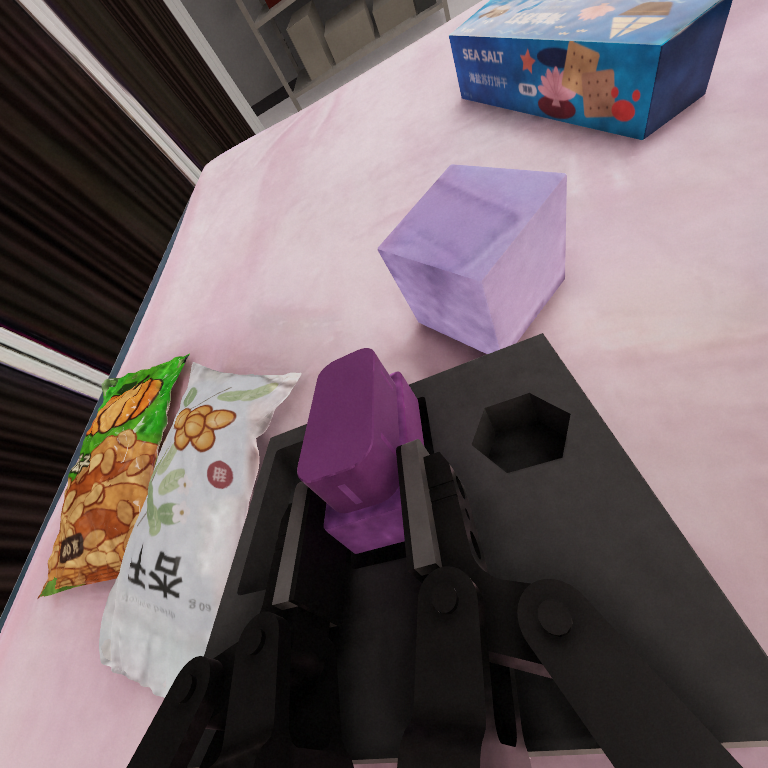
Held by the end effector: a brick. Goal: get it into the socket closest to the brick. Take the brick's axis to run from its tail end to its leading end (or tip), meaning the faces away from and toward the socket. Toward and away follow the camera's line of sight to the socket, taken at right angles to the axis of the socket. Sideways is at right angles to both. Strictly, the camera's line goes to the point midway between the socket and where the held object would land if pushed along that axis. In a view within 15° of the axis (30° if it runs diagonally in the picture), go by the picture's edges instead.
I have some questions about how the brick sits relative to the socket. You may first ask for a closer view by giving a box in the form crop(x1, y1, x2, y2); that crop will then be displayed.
crop(230, 300, 580, 650)
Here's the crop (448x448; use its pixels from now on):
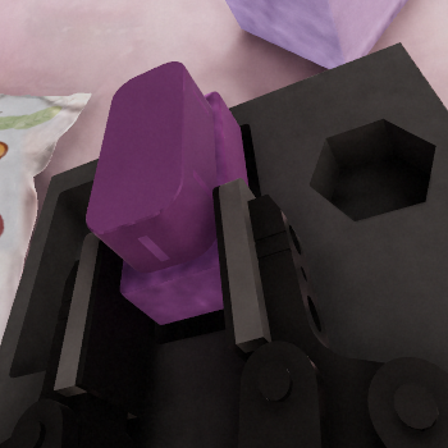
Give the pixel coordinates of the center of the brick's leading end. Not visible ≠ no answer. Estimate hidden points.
(204, 210)
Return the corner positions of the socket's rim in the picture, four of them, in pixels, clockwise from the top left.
(164, 153), (249, 122), (280, 316), (153, 345)
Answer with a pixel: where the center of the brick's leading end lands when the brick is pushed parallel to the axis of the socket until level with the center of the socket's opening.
(207, 213)
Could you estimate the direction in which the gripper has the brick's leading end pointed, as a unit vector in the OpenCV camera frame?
[0.46, 0.68, 0.56]
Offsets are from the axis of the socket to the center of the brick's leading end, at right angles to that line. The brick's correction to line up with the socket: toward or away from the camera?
Toward
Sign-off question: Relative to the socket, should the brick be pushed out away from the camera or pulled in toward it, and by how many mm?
In toward the camera, 2 mm
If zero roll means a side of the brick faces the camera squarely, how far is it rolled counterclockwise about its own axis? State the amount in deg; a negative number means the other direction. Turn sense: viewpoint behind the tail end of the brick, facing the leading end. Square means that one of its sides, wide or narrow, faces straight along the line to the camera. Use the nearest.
-29
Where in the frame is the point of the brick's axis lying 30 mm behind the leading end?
(154, 148)
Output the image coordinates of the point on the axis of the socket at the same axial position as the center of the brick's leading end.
(206, 214)
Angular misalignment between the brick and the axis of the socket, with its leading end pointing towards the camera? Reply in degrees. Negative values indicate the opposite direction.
2
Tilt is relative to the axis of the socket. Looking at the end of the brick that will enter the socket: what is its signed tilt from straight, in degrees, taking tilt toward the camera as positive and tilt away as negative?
2°
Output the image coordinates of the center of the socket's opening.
(209, 216)
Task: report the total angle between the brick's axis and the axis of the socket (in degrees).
2°
